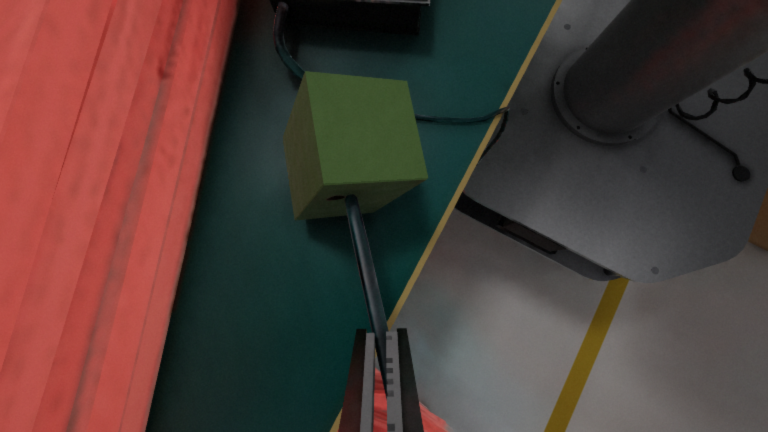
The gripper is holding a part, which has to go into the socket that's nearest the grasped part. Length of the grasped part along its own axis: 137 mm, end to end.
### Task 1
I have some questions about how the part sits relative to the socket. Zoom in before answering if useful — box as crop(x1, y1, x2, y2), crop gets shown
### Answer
crop(300, 170, 400, 270)
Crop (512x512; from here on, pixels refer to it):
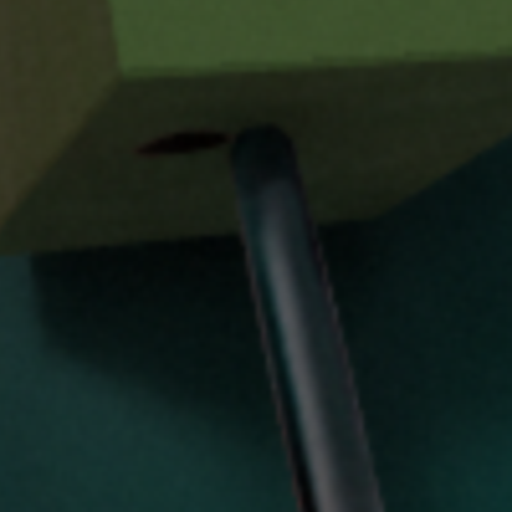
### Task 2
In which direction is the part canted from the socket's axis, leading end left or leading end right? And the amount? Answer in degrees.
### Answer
left, 2°
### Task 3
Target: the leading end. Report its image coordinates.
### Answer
[257, 132]
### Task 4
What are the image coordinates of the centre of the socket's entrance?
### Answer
[183, 144]
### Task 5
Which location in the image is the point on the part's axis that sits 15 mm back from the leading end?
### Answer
[296, 307]
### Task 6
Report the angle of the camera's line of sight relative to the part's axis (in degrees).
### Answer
72°
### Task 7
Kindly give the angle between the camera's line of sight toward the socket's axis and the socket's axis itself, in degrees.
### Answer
76°
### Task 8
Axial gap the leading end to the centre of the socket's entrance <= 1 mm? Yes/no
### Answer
yes
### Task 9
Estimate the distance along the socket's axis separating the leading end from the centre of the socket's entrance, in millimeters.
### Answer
0.6 mm
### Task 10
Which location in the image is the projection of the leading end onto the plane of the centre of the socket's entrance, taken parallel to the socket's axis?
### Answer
[256, 125]
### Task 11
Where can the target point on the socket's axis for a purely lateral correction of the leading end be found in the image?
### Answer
[184, 150]
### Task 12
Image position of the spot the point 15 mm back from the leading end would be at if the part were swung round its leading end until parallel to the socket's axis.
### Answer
[289, 311]
